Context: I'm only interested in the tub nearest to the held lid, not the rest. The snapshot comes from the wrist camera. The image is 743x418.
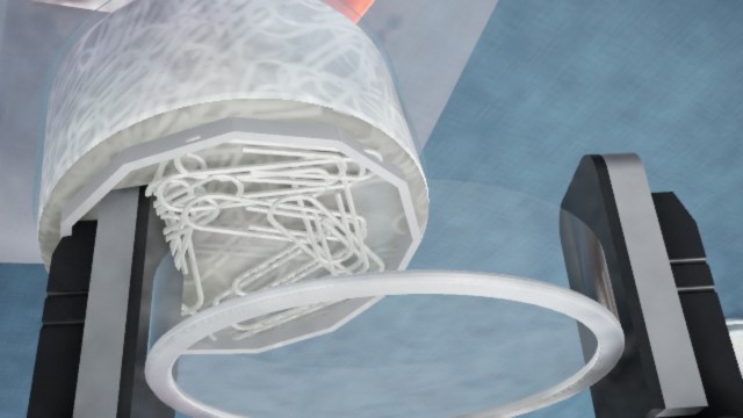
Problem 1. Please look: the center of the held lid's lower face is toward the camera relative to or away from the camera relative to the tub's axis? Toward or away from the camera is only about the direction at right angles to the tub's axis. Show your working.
Leading end at (380, 296), tub at (247, 262)
Gap along the axis ≈ 13.2 mm
Pushed straight on, it lands at (361, 224)
Its miss has a component of 15.7 px toward the camera
Scale that way ≈ 4.03 px/mm
Offset = 15.7 / 4.03 = 3.9 mm
Answer: Toward
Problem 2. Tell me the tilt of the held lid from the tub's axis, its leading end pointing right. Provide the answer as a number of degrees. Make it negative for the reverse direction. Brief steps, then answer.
Leading end at (380, 296)
10 mm back along its center line: (385, 366)
If it were straight, that would be at (396, 359)
The difference has a component of 11.3 px left
At about 7.56 px/mm, that's 11.3 / 7.56 = 1.5 mm
Its rear end leans asin(1.5 / 10) = 9° that way, so its leading end points right
Answer: 9
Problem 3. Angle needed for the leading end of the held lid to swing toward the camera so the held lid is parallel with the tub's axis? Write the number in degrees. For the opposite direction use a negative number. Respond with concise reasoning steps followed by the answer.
If it were straight, the held lid would be seen about 58° from end-on
It's seen about 67° from end-on
Its rear end leans 67 - 58 = 9° away from the camera, so its leading end points toward the camera
Answer: -9
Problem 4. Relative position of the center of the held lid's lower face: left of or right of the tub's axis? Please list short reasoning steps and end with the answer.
Leading end at (380, 296), tub at (247, 262)
Gap along the axis ≈ 13.2 mm
Pushed straight on, it lands at (361, 224)
Its miss has a component of 119.5 px right
Scale that way ≈ 6.66 px/mm
Offset = 119.5 / 6.66 = 17.9 mm
Answer: Right
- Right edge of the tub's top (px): (422, 228)
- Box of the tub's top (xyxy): [57, 133, 419, 355]
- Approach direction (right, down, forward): [-0.20, -0.75, 0.63]
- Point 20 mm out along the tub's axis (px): (262, 379)
